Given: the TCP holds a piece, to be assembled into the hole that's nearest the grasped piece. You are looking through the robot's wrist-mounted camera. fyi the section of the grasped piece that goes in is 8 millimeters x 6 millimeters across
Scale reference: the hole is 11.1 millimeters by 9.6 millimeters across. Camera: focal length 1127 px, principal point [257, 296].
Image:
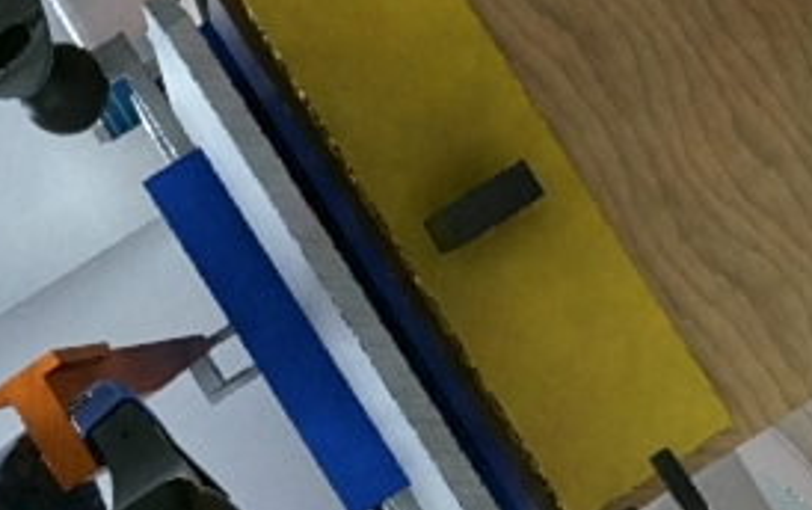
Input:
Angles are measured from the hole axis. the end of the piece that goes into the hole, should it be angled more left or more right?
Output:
left
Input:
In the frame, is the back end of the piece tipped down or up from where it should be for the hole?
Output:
down
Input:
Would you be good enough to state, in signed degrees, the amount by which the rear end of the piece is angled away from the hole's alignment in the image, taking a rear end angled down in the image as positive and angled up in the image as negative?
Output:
+3°
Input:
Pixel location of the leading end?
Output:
[196, 349]
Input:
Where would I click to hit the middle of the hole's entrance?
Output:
[233, 356]
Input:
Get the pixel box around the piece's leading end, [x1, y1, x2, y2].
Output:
[179, 332, 213, 365]
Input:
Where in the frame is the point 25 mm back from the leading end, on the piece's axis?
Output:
[166, 355]
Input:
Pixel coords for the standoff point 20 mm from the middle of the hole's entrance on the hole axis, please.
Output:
[233, 358]
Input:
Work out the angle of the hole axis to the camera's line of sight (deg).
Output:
1
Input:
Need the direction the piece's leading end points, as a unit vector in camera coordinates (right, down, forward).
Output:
[0.24, -0.02, 0.97]
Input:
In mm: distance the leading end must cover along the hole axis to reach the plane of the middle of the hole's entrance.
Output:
Hard to tell when looking along the axis: about 0 to 24 mm. A side view would settle it.
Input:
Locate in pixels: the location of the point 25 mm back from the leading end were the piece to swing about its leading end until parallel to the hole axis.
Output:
[192, 351]
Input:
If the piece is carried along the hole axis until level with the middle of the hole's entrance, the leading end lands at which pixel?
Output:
[196, 349]
